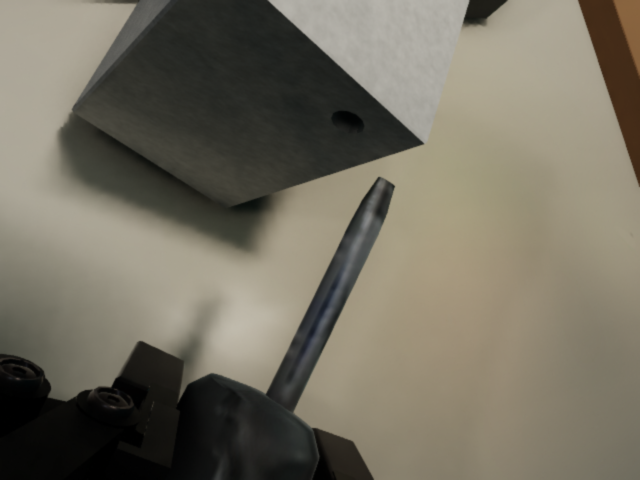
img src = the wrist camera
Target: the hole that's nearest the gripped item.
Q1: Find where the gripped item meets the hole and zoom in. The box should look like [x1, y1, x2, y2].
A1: [210, 80, 540, 410]
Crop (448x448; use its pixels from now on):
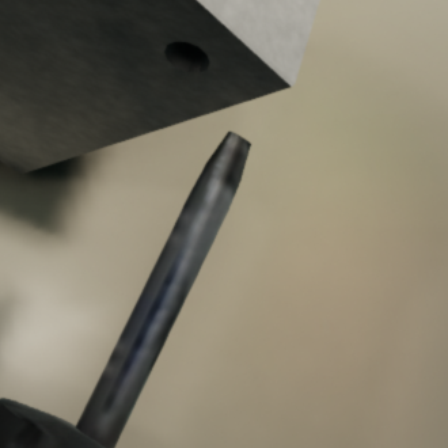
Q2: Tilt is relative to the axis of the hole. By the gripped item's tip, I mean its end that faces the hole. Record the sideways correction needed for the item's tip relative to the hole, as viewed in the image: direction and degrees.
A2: Left, 7°
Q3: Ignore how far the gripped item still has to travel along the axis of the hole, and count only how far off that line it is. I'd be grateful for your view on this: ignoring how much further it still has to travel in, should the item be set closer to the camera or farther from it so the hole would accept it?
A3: farther
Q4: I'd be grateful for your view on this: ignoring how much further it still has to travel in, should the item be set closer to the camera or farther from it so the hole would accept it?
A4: farther
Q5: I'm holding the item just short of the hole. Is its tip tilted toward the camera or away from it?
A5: Toward the camera.
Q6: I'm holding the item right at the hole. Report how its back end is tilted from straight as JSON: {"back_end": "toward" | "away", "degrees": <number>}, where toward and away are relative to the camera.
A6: {"back_end": "away", "degrees": 12}
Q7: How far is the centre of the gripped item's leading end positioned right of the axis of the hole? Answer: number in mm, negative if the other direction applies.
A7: +9.8
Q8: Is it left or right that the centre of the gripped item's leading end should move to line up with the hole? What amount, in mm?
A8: Left, 9.8 mm
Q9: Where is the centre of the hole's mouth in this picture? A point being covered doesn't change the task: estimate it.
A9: (187, 57)
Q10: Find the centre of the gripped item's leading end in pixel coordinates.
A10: (240, 138)
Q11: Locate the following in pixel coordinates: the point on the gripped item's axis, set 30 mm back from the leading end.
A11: (130, 359)
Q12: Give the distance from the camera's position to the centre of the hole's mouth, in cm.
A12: 10.2 cm
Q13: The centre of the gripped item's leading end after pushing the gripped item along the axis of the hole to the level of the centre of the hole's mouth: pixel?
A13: (263, 66)
